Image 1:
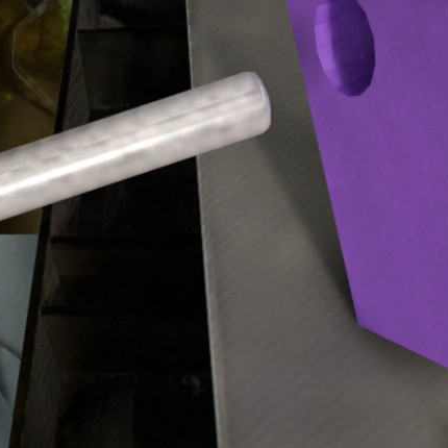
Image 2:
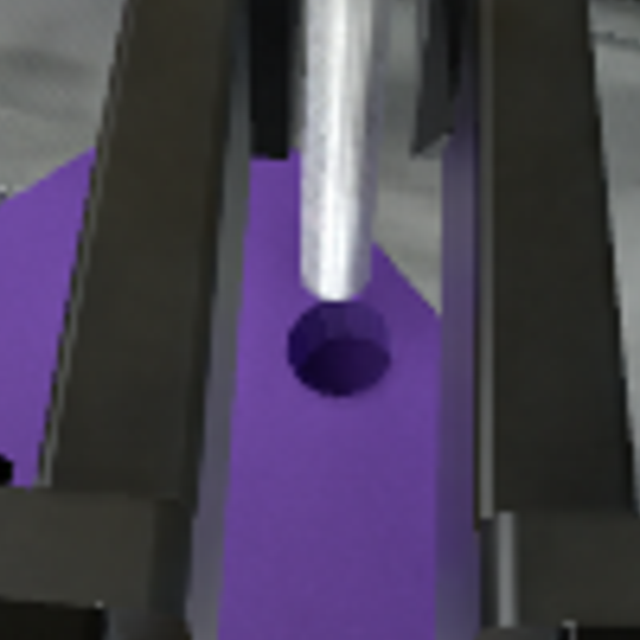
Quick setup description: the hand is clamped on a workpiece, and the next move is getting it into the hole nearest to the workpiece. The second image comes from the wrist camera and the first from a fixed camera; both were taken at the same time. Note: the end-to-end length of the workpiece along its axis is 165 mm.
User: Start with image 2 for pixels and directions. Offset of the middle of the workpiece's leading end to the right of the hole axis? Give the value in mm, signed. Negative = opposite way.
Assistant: 1.4
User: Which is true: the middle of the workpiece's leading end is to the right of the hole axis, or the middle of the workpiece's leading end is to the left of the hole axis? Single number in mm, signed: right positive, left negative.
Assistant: 1.4
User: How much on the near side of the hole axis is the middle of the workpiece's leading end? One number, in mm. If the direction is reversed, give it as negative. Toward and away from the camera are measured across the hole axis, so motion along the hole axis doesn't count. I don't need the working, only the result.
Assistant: -4.9
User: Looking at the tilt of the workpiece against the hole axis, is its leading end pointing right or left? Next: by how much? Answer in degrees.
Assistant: Left, 8.2°
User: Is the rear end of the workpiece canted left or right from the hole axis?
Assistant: Right
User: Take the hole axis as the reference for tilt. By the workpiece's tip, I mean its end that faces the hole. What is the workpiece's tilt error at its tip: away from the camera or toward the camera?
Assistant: The tip is off by 2.8° toward the camera.
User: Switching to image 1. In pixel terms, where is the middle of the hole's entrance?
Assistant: [343, 44]
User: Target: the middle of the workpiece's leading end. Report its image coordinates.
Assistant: [262, 99]
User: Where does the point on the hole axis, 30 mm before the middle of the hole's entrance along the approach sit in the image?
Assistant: [150, 112]
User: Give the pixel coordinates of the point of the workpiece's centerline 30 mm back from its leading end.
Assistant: [66, 162]
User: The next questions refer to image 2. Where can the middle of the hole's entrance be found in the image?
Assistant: [340, 347]
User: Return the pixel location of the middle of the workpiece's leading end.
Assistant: [334, 275]
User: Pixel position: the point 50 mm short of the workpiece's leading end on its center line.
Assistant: [351, 45]
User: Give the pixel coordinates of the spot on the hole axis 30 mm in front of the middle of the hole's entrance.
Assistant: [317, 249]
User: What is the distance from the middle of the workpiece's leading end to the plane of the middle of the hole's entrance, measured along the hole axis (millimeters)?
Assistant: 12.3 mm
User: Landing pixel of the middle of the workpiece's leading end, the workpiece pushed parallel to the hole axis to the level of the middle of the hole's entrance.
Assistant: [343, 314]
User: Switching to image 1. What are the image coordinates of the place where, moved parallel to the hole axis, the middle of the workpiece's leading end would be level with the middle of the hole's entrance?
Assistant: [336, 73]
